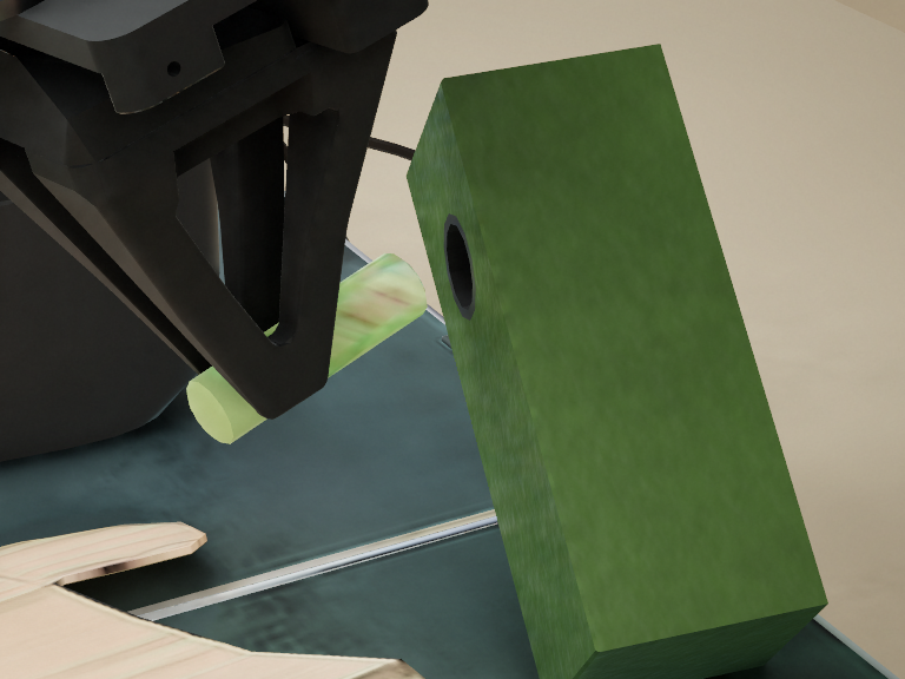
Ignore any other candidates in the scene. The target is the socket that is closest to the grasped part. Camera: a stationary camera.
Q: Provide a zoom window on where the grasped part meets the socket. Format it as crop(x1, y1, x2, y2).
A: crop(290, 160, 510, 380)
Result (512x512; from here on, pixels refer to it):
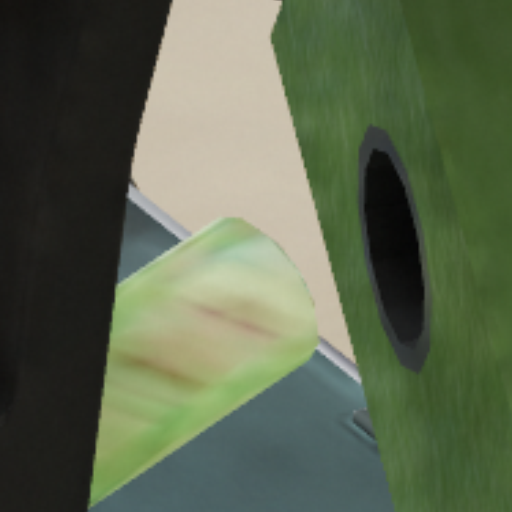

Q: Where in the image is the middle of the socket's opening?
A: (393, 248)

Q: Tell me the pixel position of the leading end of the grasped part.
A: (273, 282)

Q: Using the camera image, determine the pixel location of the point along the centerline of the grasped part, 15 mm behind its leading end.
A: (136, 373)

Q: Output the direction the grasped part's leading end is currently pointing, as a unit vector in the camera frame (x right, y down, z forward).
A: [0.75, -0.51, 0.43]

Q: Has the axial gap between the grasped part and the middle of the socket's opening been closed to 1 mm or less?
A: No

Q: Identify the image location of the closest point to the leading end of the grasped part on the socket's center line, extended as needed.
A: (283, 268)

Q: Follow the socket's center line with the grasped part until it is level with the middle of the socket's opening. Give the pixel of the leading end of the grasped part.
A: (383, 262)

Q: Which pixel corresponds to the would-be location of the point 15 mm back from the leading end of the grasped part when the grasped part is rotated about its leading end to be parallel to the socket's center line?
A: (100, 312)

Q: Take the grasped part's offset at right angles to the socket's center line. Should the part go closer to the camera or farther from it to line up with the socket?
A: Closer

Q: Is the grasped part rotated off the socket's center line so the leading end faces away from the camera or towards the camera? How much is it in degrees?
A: Away, 14°

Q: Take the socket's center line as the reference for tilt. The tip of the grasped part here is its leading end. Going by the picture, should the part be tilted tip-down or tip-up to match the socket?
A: tip-down

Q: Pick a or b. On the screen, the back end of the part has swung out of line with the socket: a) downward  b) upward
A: a
